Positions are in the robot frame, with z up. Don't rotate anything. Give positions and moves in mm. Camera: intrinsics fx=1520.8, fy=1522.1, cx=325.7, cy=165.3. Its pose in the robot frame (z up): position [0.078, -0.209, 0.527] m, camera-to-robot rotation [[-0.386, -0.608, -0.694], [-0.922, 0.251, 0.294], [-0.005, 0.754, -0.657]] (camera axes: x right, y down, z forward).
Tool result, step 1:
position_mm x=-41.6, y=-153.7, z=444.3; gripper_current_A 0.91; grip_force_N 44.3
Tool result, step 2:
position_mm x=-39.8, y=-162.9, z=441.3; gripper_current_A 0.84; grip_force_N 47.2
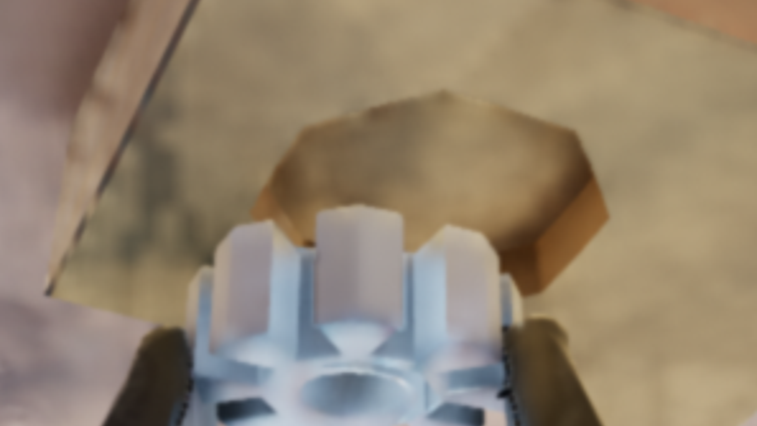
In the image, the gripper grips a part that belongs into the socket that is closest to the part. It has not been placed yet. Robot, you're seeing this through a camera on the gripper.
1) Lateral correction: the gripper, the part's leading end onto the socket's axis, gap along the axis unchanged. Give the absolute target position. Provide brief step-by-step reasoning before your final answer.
Now at x=-39.8, y=-162.9, z=441.3
Move by x=-4.8, y=-6.7, z=0.0
x: -39.8 - 4.8 = -44.6
y: -162.9 - 6.7 = -169.6
z: 441.3 + 0.0 = 441.3
Final answer: x=-44.6, y=-169.6, z=441.3

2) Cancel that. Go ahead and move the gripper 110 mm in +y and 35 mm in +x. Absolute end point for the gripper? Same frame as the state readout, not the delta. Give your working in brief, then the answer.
Now at x=-39.8, y=-162.9, z=441.3
Move by x=35.0, y=110.0, z=0.0
x: -39.8 + 35.0 = -4.8
y: -162.9 + 110.0 = -52.9
z: 441.3 + 0.0 = 441.3
Final answer: x=-4.8, y=-52.9, z=441.3
